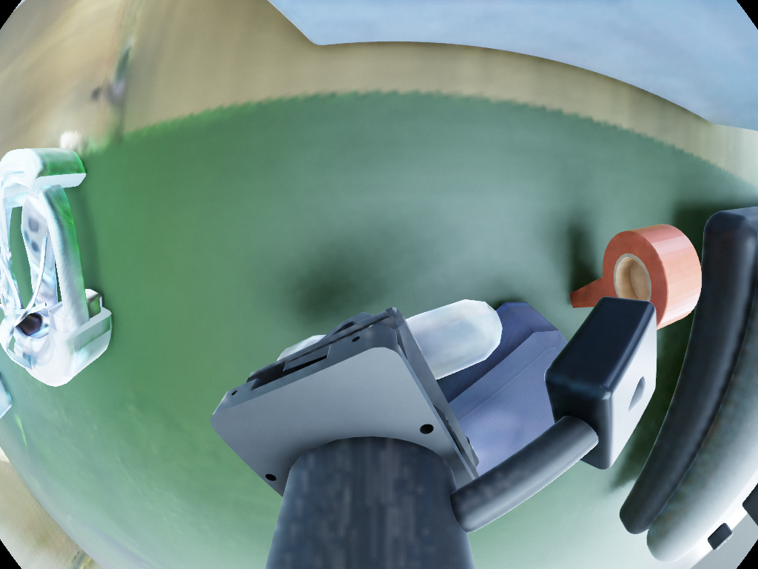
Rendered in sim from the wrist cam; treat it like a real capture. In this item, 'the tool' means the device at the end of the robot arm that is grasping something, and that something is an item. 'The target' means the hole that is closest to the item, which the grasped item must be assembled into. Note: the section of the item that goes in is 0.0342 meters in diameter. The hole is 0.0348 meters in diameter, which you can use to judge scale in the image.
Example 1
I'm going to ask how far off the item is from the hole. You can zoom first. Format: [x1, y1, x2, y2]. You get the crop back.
[310, 130, 690, 510]
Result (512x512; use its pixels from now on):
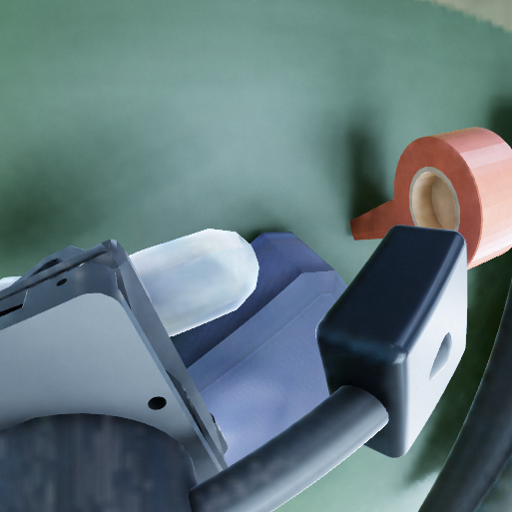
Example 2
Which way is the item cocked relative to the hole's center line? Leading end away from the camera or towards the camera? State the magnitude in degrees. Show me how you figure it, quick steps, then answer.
If it were straight, the item would be seen about 74° from end-on
It's seen about 84° from end-on
Its tail end leans 84 - 74 = 10° away from the camera, so its leading end points towards the camera
=> towards, 10°
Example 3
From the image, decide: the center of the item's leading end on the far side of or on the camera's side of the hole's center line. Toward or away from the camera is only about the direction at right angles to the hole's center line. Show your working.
Leading end at (254, 256), hole at (433, 207)
Gap along the axis ≈ 101.3 mm
Pushed straight in, it lands at (439, 205)
Its miss has a component of 6.4 px towards the camera
Scale that way ≈ 1.26 px/mm
Offset = 6.4 / 1.26 = 5.1 mm
=> camera's side
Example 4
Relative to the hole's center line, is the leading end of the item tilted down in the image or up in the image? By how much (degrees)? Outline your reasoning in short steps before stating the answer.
Leading end at (254, 256)
30 mm back along its center line: (184, 282)
If it were straight, that would be at (182, 273)
The difference has a component of 10.0 px down in the image
At about 2.51 px/mm, that's 10.0 / 2.51 = 4.0 mm
Its tail end leans asin(4.0 / 30) = 8° that way, so its leading end points up in the image
=> up, 8°
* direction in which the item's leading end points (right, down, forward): [0.91, -0.35, -0.20]
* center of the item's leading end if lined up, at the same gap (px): (251, 257)
